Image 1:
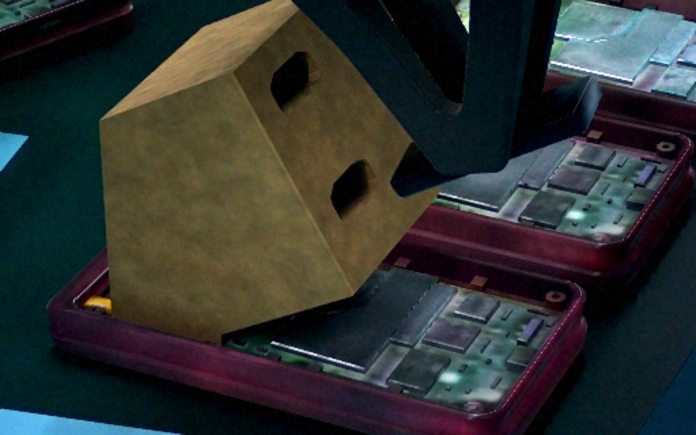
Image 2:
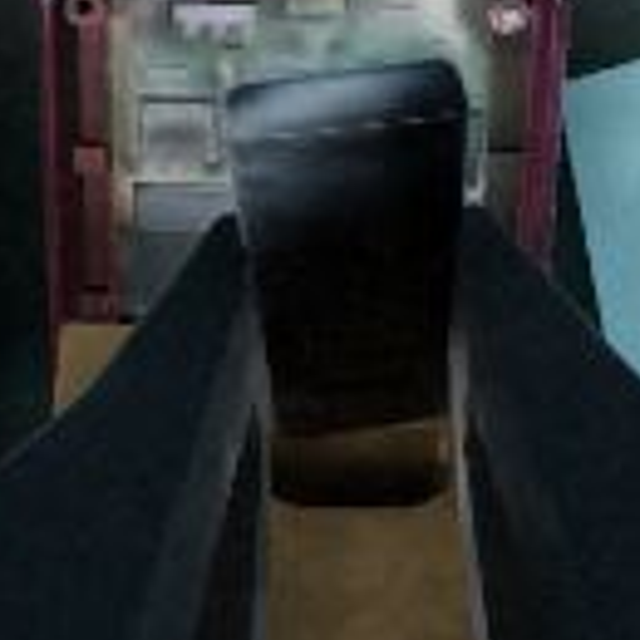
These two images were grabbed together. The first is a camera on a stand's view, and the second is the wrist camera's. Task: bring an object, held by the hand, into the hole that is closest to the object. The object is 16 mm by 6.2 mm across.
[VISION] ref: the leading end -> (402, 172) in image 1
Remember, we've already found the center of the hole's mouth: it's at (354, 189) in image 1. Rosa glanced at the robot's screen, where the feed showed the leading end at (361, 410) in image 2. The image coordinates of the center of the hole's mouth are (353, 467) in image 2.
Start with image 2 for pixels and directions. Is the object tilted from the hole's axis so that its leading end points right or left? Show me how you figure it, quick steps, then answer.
Leading end at (361, 410)
30 mm back along its center line: (351, 228)
If it were straight, that would be at (380, 222)
The difference has a component of 27.9 px left
At about 13.86 px/mm, that's 27.9 / 13.86 = 2.0 mm
Its rear end leans asin(2.0 / 30) = 4° that way, so its leading end points right
So: Right
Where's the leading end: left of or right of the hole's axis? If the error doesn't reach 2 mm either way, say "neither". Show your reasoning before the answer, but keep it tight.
Leading end at (361, 410), hole at (353, 467)
Gap along the axis ≈ 13.2 mm
Pushed straight in, it lands at (354, 471)
Its miss has a component of 1.7 px right
Scale that way ≈ 10.47 px/mm
Offset = 1.7 / 10.47 = 0.2 mm
So: neither
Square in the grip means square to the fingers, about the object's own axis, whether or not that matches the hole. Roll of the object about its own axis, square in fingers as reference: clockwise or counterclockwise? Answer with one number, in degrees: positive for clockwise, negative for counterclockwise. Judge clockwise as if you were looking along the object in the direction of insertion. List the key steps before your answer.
Across its leading end, its midline runs from (271, 422) to (449, 396)
Square in the fingers, that would run from (271, 413) to (451, 405)
So it's rolled about 7° counterclockwise
So: -7
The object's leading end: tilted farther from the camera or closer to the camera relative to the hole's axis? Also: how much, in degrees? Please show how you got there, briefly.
If it were straight, the object would be seen about 27° from end-on
It's seen about 26° from end-on
Its rear end leans 27 - 26 = 1° closer to the camera, so its leading end points farther from the camera
So: Farther, 1 deg
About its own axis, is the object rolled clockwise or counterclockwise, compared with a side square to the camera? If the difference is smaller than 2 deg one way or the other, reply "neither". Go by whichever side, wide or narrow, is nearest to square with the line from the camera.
Counterclockwise
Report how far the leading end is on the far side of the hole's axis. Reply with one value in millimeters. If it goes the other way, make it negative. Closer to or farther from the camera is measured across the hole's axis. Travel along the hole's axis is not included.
-0.4
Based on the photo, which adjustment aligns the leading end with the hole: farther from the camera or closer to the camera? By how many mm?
Farther, 0.4 mm
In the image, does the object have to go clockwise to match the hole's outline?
Yes.
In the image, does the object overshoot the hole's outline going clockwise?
No.
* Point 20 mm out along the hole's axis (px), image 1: (430, 164)
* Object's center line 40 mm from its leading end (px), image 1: (565, 111)
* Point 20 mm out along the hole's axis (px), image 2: (363, 370)
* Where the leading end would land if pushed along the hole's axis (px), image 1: (353, 188)
